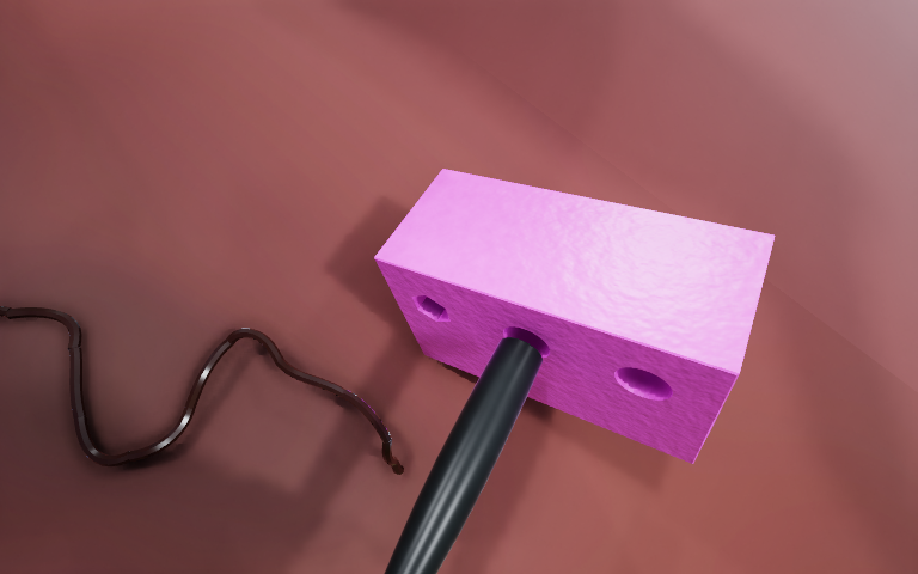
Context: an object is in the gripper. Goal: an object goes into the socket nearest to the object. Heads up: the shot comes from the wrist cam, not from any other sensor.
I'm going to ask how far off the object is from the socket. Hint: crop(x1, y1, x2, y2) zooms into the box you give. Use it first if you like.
crop(350, 284, 640, 574)
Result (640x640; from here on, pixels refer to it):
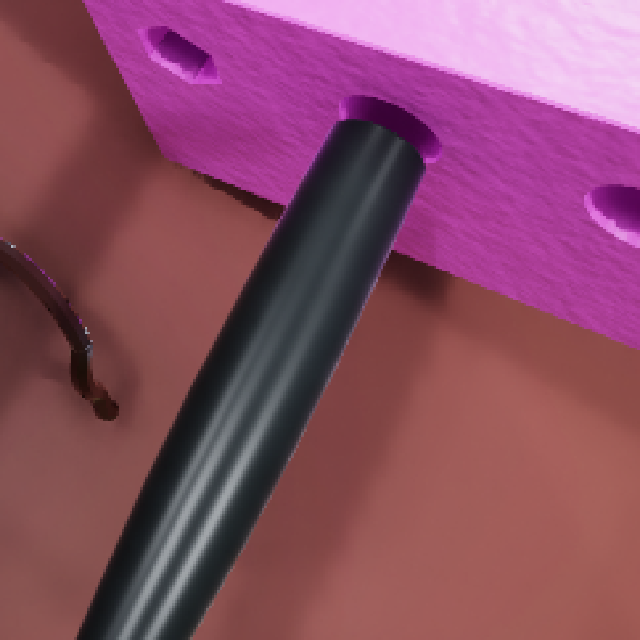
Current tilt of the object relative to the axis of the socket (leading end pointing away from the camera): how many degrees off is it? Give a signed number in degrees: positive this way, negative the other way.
-1
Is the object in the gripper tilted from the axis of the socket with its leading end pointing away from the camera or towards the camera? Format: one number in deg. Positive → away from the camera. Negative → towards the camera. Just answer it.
-1
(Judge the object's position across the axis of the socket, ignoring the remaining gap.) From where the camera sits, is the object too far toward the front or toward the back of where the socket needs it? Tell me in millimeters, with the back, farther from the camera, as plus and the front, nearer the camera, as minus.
-1.9 mm
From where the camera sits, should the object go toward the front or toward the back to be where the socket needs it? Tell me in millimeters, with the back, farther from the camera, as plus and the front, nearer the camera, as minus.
+1.9 mm
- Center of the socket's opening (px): (389, 130)
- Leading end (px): (379, 147)
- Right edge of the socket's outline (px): (440, 157)
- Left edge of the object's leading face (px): (333, 123)
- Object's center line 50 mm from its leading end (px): (257, 390)
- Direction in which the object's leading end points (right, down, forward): [0.47, -0.76, 0.45]
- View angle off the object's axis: 66°
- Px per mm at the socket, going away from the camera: 2.3
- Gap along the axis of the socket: 4.9 mm
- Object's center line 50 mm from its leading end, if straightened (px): (254, 387)
